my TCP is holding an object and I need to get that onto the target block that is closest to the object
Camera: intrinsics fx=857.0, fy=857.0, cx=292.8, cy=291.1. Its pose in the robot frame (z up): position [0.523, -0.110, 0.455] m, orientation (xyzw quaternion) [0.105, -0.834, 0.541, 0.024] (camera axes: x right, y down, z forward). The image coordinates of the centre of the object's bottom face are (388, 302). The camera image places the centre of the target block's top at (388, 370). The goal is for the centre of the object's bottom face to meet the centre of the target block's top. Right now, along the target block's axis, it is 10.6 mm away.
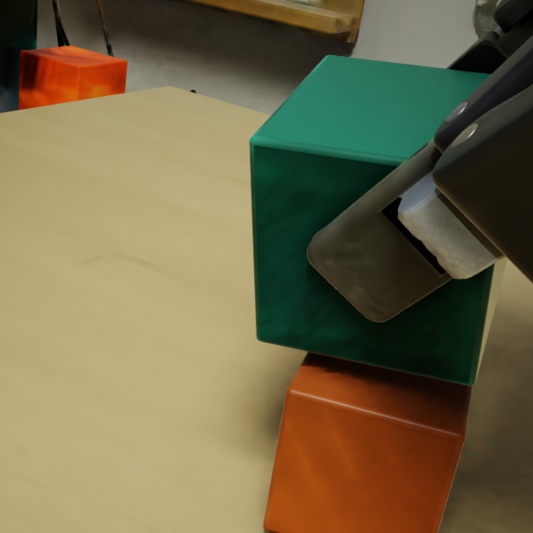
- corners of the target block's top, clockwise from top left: (325, 315), (478, 354), (467, 438), (284, 388)
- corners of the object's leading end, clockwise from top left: (322, 234), (506, 267), (474, 390), (254, 342)
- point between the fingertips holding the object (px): (371, 224)
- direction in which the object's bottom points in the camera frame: [0.00, 0.82, 0.57]
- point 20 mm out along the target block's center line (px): (407, 292)
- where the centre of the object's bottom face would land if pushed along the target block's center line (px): (379, 341)
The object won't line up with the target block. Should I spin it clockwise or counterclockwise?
Spin it 3.4° counterclockwise.
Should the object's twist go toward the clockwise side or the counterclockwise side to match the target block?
counterclockwise
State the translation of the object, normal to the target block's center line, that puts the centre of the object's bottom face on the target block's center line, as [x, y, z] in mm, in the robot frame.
[-3.0, 13.8, 0.0]
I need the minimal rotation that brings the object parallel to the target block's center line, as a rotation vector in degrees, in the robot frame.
[11, -7, 0]
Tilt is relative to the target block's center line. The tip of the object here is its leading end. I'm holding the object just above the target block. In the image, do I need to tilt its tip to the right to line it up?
No
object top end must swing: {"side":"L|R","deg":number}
{"side":"R","deg":6.4}
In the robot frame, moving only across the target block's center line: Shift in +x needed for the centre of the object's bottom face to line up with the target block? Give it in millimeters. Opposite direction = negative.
-3.0
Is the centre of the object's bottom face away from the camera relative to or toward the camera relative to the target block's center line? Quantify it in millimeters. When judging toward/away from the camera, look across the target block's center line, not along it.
away, 13.6 mm
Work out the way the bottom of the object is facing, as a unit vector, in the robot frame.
[-0.12, -0.19, -0.97]
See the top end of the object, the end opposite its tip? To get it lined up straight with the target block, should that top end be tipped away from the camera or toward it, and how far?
Away from the camera, 11.3 degrees.
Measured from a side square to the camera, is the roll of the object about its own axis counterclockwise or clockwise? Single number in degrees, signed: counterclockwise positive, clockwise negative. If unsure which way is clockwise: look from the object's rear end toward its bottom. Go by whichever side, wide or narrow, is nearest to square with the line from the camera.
-11.1
